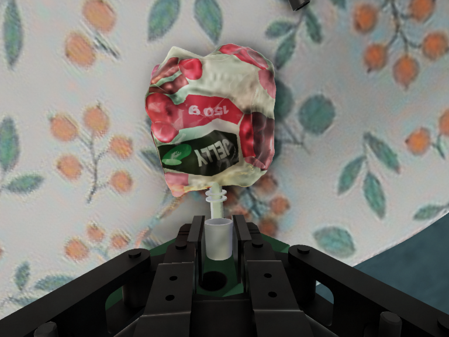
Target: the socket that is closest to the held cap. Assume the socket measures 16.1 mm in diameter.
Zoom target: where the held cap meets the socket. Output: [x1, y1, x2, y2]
[170, 190, 290, 310]
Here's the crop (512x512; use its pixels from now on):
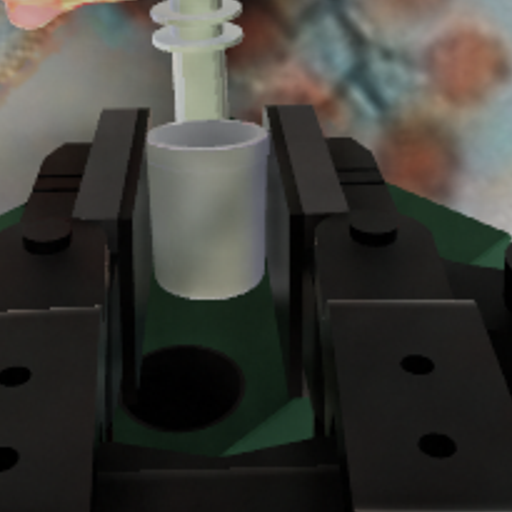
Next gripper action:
Swing the held cap's back end 13° toward the viewer, pivoting on its leading end. Move the held cap 4 mm to the left and 2 mm toward the viewer. Then slide it straight in.
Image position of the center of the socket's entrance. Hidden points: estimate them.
(181, 386)
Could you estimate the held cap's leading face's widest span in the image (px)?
109
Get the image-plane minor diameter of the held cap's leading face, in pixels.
42
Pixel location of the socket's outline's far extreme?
(180, 347)
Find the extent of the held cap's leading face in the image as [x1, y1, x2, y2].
[155, 262, 264, 304]
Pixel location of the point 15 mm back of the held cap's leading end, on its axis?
(207, 171)
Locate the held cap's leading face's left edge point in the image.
(155, 284)
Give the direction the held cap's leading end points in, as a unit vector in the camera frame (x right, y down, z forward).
[0.02, 1.00, 0.04]
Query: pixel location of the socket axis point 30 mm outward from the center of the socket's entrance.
(173, 186)
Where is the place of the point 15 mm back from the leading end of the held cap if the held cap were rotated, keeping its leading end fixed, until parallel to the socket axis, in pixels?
(206, 181)
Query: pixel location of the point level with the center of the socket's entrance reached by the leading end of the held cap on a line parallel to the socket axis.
(212, 376)
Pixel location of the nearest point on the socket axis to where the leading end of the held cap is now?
(177, 291)
